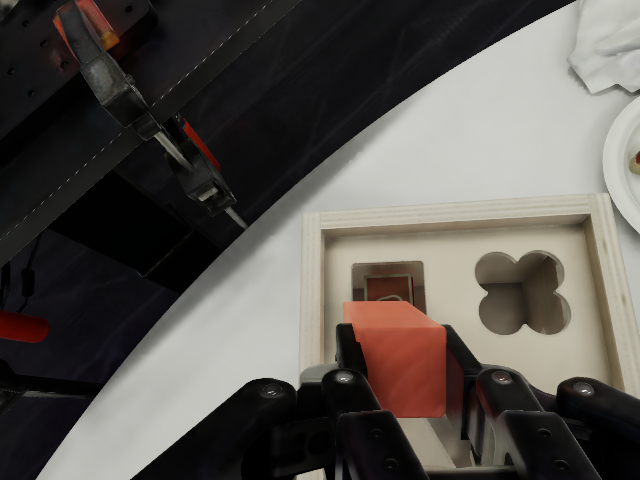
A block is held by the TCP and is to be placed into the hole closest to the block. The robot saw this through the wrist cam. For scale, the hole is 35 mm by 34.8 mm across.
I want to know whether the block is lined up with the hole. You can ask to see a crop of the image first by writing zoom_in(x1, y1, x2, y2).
zoom_in(200, 190, 480, 470)
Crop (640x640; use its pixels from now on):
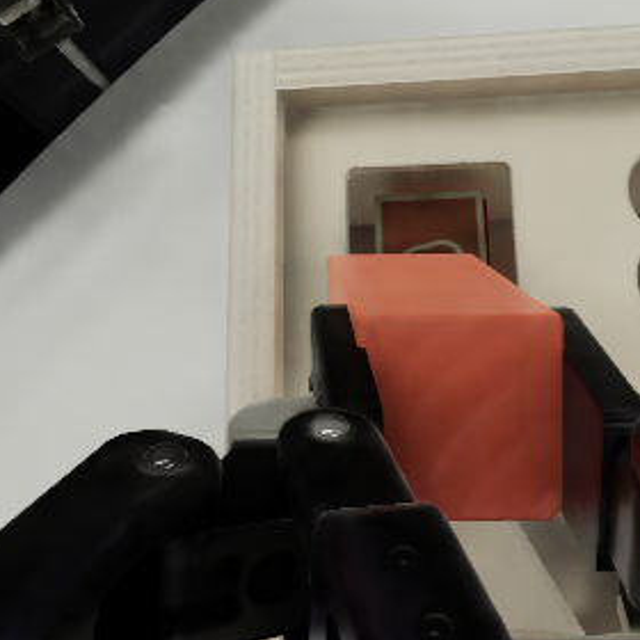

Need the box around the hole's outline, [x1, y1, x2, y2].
[345, 161, 521, 332]

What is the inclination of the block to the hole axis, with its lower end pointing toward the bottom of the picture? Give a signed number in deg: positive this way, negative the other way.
-19

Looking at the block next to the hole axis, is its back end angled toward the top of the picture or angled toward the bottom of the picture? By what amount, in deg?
down, 19 degrees

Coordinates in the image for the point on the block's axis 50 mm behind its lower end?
(447, 398)

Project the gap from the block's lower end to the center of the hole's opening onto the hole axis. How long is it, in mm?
Hard to tell from nearly end-on: probably 2 to 25 mm. A side view would help.

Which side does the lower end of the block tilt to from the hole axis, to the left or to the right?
left

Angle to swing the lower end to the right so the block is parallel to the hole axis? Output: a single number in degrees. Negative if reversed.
10

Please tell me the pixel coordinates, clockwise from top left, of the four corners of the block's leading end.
(326, 254), (473, 251), (476, 399), (329, 403)

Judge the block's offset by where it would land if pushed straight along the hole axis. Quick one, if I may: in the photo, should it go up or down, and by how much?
Up, 18 mm

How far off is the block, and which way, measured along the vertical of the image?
18 mm toward the bottom

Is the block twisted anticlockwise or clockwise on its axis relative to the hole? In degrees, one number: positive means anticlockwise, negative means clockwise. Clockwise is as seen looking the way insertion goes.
0

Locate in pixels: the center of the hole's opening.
(430, 245)

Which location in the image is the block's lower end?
(401, 327)

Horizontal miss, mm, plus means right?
-6 mm

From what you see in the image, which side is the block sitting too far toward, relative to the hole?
The left

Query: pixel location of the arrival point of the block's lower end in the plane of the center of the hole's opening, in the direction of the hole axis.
(404, 333)

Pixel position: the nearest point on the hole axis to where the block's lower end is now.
(428, 236)

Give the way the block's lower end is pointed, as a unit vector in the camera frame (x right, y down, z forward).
[-0.02, -0.01, 1.00]
